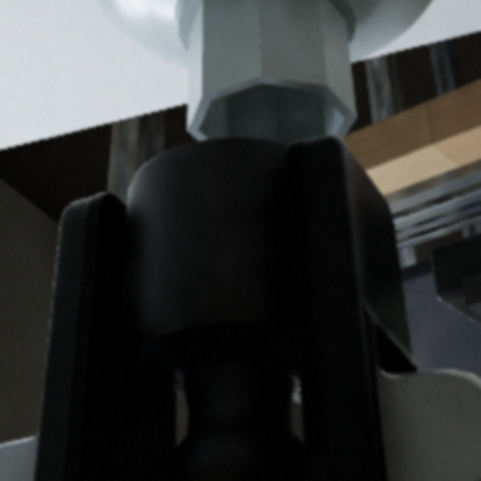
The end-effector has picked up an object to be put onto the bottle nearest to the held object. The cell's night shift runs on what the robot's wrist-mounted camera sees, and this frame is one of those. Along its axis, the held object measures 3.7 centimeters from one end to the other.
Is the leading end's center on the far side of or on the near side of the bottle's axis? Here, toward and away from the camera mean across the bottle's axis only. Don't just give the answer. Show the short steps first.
Leading end at (233, 188), bottle at (271, 124)
Gap along the axis ≈ 7.1 mm
Pushed straight on, it lands at (232, 141)
Its miss has a component of 15.8 px to the far side
Scale that way ≈ 3.95 px/mm
Offset = 15.8 / 3.95 = 4.0 mm
Final answer: far side
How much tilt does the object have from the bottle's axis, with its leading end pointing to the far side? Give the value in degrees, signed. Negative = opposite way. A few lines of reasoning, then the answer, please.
If it were straight, the object would be seen about 62° from end-on
It's seen about 62° from end-on
Its back end leans 62 - 62 = 0°
Final answer: 0
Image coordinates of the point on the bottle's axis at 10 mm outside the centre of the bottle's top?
(274, 193)
